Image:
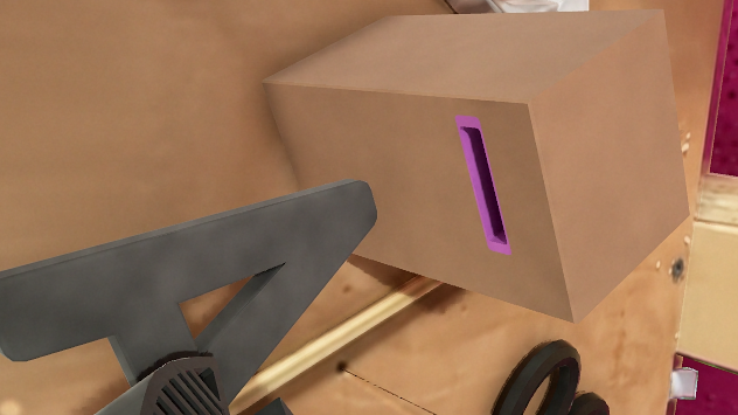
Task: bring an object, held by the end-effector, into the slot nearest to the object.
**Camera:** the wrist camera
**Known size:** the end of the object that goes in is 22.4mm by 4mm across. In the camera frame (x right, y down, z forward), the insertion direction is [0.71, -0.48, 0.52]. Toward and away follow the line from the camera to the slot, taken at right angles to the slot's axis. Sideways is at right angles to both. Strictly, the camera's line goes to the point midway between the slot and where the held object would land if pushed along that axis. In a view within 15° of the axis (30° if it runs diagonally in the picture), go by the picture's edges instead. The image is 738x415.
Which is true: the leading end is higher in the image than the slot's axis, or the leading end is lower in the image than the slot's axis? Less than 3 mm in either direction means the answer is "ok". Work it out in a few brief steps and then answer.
Leading end at (366, 197), slot at (483, 187)
Gap along the axis ≈ 21.1 mm
Pushed straight in, it lands at (452, 139)
Its miss has a component of 56.6 px toward the top of the picture
Scale that way ≈ 5.75 px/mm
Offset = 56.6 / 5.75 = 9.8 mm
Final answer: higher
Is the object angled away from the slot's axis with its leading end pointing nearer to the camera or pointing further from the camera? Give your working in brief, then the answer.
If it were straight, the object would be seen about 59° from end-on
It's seen about 53° from end-on
Its rear end leans 59 - 53 = 6° nearer to the camera, so its leading end points further from the camera
Final answer: further
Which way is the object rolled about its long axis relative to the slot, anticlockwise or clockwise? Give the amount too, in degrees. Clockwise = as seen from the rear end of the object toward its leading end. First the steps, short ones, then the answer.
Across its leading end, its midline runs from (360, 175) to (372, 219)
Matched to the slot, that would run from (360, 175) to (373, 219)
So it's rolled about 1° clockwise
Final answer: 1 degree clockwise
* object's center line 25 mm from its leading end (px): (251, 278)
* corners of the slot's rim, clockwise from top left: (458, 126), (479, 128), (507, 245), (488, 240)
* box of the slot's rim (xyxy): [458, 126, 507, 245]
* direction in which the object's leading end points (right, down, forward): [0.65, -0.46, 0.60]
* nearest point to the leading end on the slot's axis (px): (400, 249)
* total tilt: 5 degrees
